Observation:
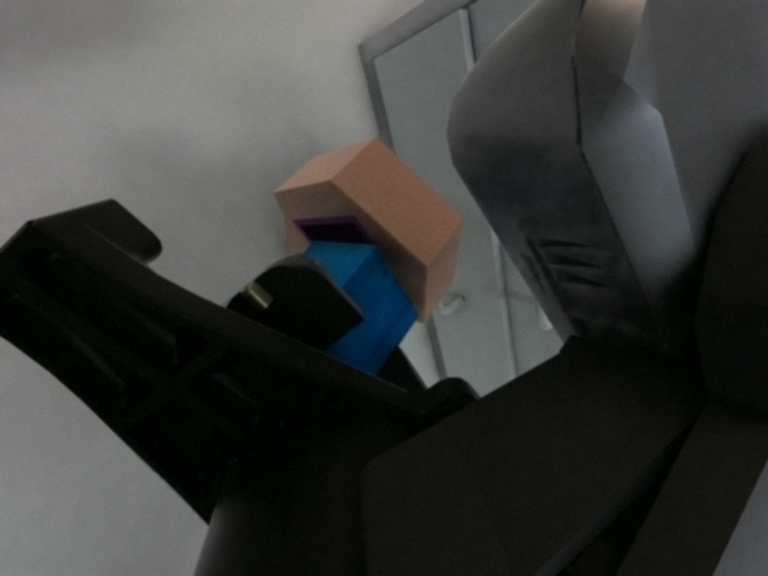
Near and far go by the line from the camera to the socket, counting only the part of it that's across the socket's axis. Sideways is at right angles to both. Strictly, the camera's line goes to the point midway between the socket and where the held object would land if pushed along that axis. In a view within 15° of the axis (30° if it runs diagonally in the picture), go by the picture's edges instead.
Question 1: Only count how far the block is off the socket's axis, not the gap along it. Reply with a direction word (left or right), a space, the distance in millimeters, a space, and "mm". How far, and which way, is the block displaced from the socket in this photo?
right 11.7 mm
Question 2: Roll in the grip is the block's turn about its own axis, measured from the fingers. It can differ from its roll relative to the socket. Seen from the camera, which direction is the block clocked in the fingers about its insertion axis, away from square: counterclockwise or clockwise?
clockwise
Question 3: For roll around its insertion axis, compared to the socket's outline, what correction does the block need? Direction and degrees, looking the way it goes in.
Counterclockwise 3°
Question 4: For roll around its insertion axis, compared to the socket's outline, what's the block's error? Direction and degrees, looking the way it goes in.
Clockwise 3°
